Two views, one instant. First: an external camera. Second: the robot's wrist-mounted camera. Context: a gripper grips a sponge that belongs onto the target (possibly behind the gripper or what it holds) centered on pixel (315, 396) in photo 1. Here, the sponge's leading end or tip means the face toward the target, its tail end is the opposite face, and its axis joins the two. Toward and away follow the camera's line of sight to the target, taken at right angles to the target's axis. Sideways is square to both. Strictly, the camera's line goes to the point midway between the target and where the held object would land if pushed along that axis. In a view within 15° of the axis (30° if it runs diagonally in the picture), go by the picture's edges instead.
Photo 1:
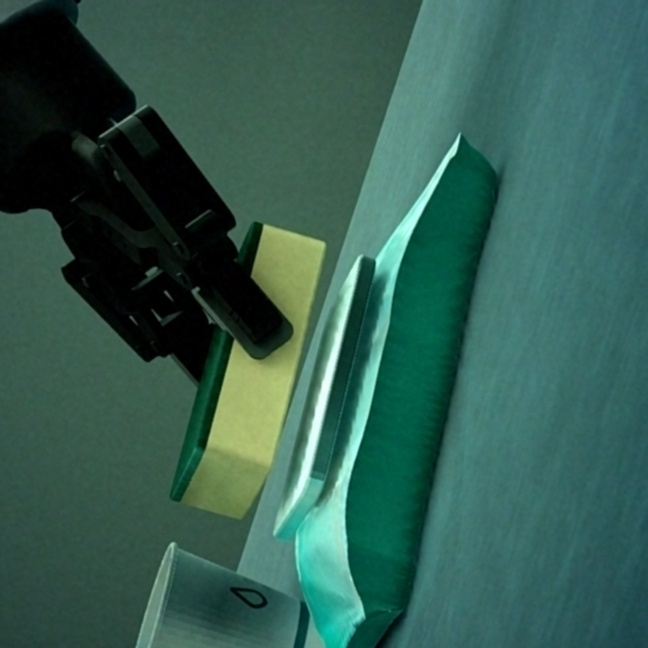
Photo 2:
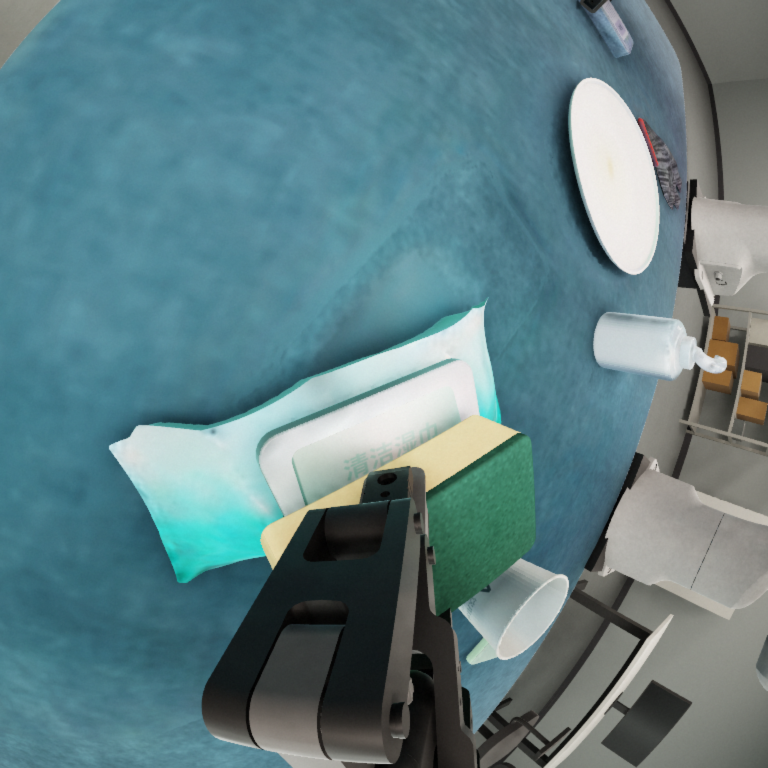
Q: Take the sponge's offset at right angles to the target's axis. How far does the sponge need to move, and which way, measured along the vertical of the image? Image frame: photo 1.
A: 2.2 mm toward the bottom
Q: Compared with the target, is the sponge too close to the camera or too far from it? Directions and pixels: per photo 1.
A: Too far
